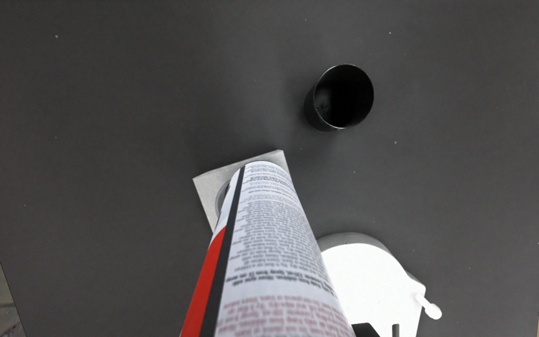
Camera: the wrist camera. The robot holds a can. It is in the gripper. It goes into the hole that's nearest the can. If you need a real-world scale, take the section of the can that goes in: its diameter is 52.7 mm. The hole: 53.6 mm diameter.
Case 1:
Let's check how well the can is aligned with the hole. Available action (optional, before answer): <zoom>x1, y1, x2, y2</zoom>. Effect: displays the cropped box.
<zoom>110, 37, 410, 337</zoom>
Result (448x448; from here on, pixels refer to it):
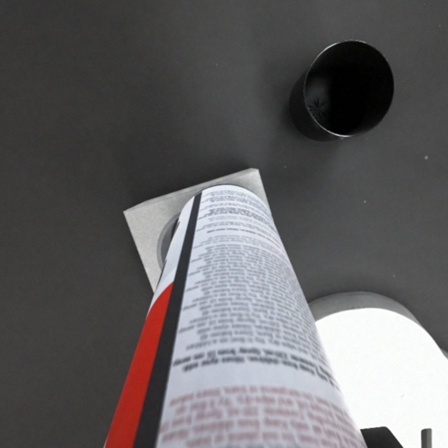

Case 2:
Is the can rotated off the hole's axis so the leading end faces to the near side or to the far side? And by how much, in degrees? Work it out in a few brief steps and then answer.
If it were straight, the can would be seen about 14° from end-on
It's seen about 28° from end-on
Its tail end leans 28 - 14 = 14° to the far side, so its leading end points to the near side
Final answer: Near side, 14°

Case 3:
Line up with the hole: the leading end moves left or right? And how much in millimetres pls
Left, 10.2 mm

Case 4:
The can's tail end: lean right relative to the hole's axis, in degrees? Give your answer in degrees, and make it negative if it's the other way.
3

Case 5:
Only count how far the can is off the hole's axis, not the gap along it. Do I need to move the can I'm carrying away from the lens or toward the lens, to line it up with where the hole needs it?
I need to move it away from the lens.

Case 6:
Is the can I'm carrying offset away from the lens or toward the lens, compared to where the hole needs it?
It's offset toward the lens.

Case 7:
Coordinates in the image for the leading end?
(225, 225)

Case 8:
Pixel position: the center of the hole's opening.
(204, 252)

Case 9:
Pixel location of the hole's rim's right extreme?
(246, 257)

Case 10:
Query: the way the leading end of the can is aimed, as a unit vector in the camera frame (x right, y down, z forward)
[-0.06, -0.37, 0.93]

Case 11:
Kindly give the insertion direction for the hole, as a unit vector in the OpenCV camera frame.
[-0.05, -0.13, 0.99]

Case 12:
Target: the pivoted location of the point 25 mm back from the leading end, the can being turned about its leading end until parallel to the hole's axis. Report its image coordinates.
(225, 238)

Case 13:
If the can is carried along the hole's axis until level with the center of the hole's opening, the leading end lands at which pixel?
(225, 221)
